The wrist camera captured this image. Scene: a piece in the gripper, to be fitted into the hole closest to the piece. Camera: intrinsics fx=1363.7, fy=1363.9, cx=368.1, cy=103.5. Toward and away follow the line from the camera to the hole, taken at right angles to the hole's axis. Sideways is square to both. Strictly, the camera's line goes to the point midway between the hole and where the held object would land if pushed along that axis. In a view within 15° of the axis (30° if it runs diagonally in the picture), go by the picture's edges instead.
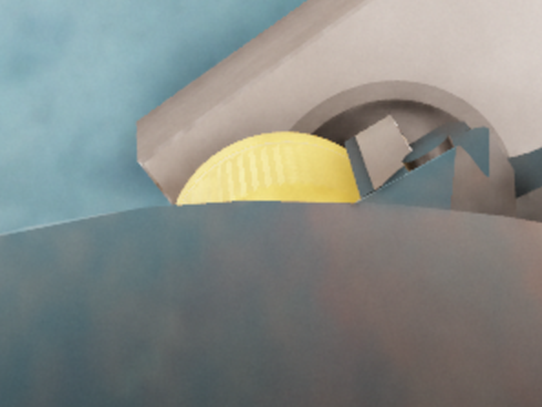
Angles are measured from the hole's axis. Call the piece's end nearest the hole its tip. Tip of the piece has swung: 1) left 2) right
2

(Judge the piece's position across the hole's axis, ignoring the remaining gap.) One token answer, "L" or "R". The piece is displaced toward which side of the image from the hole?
L
